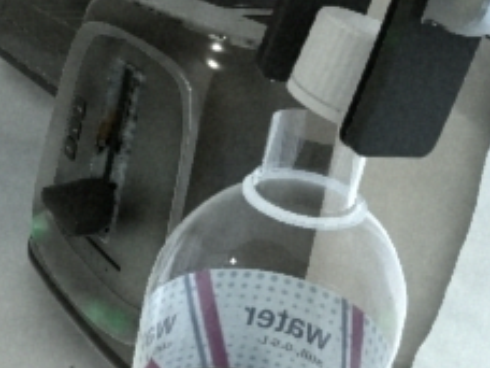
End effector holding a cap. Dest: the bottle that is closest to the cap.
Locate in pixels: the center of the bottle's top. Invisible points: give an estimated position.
[322, 126]
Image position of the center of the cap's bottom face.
[346, 108]
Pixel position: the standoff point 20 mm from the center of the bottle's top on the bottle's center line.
[342, 37]
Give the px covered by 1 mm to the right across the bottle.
4.6
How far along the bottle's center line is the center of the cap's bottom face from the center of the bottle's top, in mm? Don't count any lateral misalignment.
6.0 mm
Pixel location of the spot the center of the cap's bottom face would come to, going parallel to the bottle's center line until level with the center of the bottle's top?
[340, 135]
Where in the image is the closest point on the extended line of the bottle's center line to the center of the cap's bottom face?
[328, 100]
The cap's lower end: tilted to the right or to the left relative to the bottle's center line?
Left
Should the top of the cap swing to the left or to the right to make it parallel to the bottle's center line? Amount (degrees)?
Left, 11°
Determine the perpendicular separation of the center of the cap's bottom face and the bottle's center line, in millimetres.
5.4 mm
